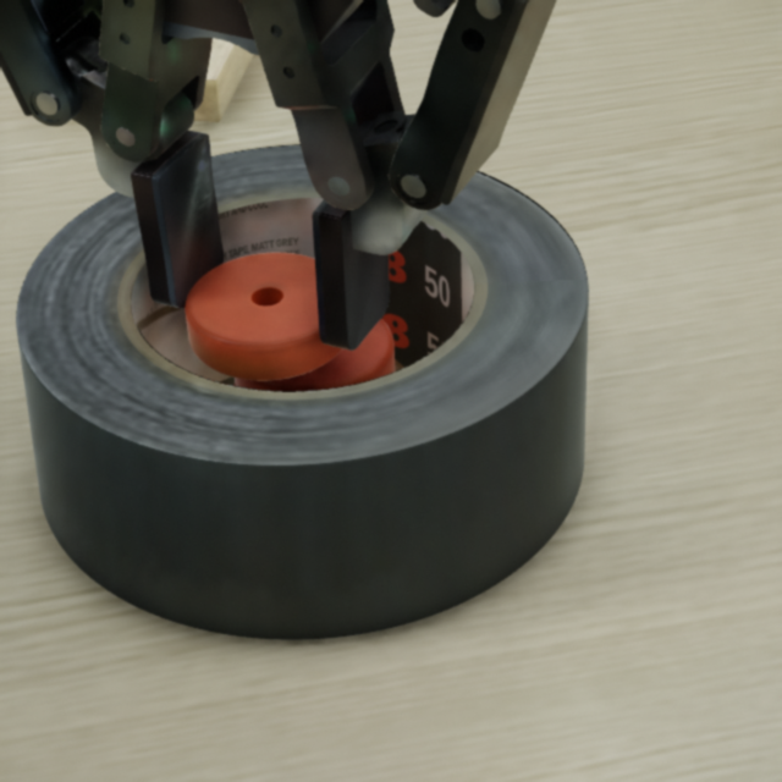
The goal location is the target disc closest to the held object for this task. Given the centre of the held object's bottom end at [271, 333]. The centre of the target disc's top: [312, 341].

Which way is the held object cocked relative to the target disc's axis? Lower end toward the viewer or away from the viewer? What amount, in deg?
away, 1°
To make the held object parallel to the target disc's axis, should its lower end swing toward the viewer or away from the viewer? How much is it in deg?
toward, 1°
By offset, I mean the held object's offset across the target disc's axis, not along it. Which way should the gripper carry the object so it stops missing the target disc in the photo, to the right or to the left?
It should carry it to the right.
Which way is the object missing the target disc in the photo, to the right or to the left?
It's missing it to the left.
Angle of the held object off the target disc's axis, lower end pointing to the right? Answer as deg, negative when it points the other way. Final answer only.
2
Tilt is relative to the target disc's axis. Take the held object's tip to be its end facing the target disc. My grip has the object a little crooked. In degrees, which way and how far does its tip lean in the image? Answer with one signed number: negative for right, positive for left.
-2°
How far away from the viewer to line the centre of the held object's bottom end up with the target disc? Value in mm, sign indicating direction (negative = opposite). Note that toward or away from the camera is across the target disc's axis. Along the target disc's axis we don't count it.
3
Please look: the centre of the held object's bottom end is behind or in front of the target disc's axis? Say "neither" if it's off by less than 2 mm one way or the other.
in front
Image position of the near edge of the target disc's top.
[316, 389]
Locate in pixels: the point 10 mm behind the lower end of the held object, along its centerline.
[267, 297]
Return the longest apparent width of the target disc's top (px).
162 px
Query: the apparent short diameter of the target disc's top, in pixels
93 px
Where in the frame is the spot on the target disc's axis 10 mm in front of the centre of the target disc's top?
[310, 304]
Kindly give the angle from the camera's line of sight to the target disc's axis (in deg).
55°
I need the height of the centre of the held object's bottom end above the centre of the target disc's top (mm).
5 mm
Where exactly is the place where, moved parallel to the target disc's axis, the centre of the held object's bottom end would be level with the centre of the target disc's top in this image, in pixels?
[272, 350]
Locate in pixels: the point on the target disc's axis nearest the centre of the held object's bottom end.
[311, 324]
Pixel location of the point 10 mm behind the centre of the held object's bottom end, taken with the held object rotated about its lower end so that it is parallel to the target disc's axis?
[268, 297]
